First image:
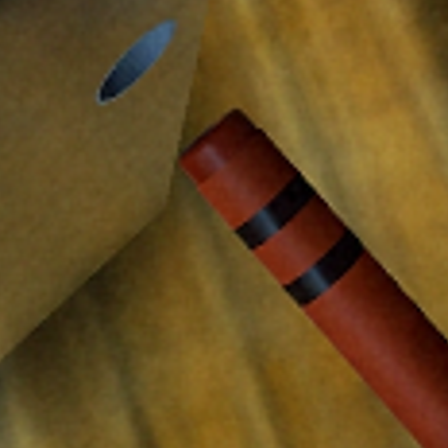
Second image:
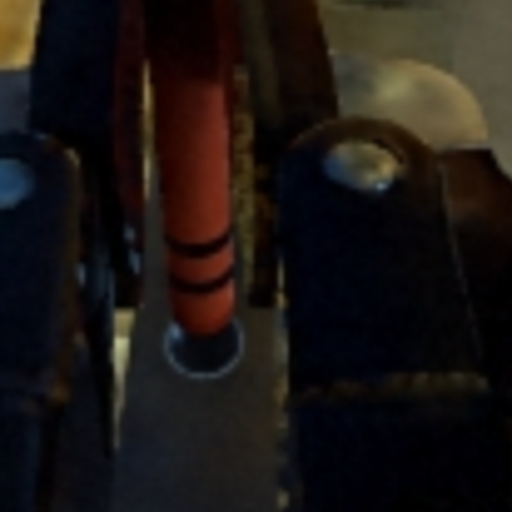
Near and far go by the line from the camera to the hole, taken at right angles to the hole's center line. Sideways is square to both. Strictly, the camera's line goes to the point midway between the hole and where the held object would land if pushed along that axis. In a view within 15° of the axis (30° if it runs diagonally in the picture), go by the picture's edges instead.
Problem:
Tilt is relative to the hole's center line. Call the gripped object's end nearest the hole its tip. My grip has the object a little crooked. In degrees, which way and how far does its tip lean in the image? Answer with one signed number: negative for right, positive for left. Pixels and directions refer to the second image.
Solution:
2°
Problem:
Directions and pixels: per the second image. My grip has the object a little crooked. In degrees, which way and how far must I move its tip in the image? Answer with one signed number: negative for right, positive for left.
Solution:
-2°
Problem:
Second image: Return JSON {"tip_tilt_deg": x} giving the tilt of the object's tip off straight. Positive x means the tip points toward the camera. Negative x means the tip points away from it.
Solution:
{"tip_tilt_deg": 15}
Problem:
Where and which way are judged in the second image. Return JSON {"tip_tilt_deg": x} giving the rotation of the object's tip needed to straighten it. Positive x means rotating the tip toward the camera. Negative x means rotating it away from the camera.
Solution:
{"tip_tilt_deg": -15}
